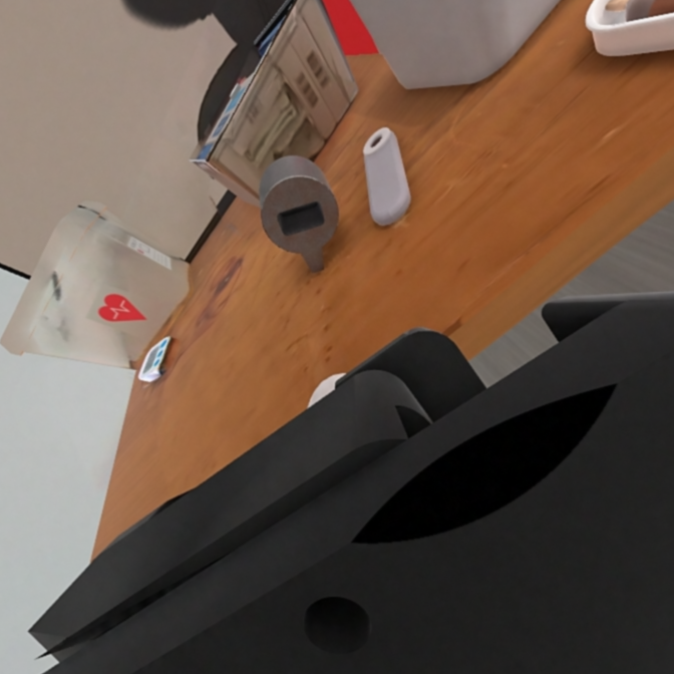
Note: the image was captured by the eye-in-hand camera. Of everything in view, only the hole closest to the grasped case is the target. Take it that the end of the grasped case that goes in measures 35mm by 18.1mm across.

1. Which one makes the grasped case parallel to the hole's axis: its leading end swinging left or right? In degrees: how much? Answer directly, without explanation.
Right, 16.1 degrees

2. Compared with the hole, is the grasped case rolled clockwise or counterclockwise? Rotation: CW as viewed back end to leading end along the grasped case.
Clockwise

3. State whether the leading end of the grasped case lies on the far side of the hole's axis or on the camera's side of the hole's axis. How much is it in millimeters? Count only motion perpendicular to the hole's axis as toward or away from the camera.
Far side, 0.6 mm

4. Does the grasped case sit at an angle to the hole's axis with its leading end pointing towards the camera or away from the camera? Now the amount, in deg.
Towards, 11.9 degrees

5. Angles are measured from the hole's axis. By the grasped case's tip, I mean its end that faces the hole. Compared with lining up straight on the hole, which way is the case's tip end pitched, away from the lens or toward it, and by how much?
Toward the lens, 11.9°

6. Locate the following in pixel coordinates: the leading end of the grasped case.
(327, 381)

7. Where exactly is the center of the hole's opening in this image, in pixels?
(301, 219)

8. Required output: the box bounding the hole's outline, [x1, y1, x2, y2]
[275, 200, 325, 237]

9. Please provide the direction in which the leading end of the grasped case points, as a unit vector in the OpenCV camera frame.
[-0.49, -0.78, 0.38]

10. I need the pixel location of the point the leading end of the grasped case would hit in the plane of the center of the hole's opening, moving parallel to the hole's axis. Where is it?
(292, 221)

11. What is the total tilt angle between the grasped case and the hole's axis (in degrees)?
19.9 degrees
